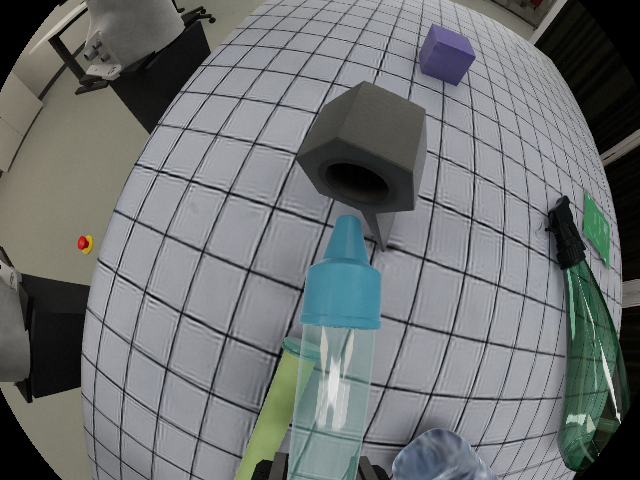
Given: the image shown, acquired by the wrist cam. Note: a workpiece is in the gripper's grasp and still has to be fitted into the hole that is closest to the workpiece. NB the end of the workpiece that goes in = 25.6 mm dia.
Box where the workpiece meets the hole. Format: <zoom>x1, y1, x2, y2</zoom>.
<zoom>170, 100, 460, 390</zoom>
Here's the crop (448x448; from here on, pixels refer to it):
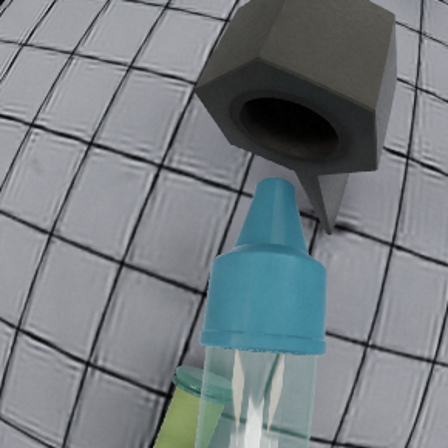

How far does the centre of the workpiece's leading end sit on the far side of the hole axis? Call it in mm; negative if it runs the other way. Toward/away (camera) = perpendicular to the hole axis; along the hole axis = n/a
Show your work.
Leading end at (275, 184), hole at (288, 130)
Gap along the axis ≈ 9.0 mm
Pushed straight in, it lands at (285, 159)
Its miss has a component of 27.7 px to the far side
Scale that way ≈ 1.58 px/mm
Offset = 27.7 / 1.58 = 17.5 mm
Answer: 17.5

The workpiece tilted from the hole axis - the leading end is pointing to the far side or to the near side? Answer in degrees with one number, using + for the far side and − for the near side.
7

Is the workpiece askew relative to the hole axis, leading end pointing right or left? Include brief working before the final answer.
Leading end at (275, 184)
50 mm back along its center line: (261, 359)
If it were straight, that would be at (213, 347)
The difference has a component of 47.6 px right
At about 3.74 px/mm, that's 47.6 / 3.74 = 12.7 mm
Its tail end leans asin(12.7 / 50) = 15° that way, so its leading end points left
Answer: Left
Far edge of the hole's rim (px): (280, 151)
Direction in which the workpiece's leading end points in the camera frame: [0.11, -0.93, 0.36]
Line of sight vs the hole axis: 61°
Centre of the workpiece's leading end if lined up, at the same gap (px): (277, 159)
